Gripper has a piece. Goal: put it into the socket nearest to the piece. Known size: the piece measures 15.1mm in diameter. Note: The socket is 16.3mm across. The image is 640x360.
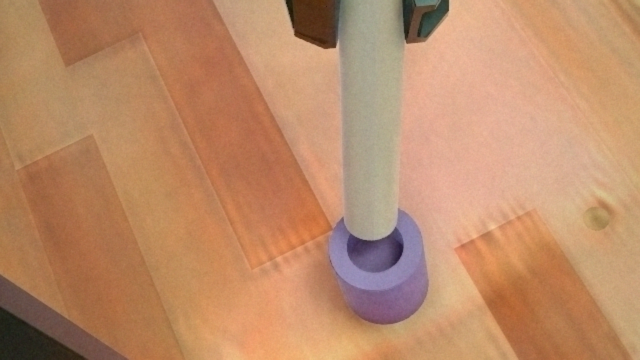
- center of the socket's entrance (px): x=375, y=245
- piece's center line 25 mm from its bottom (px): x=370, y=163
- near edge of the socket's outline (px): x=382, y=271
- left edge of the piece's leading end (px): x=344, y=223
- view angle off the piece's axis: 36°
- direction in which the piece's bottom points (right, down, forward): [0.04, 0.63, 0.78]
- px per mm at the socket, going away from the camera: 3.2
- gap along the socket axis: 4 mm
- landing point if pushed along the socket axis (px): x=372, y=225
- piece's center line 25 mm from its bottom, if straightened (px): x=360, y=181

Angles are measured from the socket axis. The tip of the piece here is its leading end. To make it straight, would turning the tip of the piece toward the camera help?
No

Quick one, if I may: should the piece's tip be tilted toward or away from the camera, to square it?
Away

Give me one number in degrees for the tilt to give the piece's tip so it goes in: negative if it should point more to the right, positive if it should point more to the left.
-9°

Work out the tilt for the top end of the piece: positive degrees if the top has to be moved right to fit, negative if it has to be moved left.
-9°

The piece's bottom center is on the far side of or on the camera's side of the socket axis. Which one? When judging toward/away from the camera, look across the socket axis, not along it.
far side
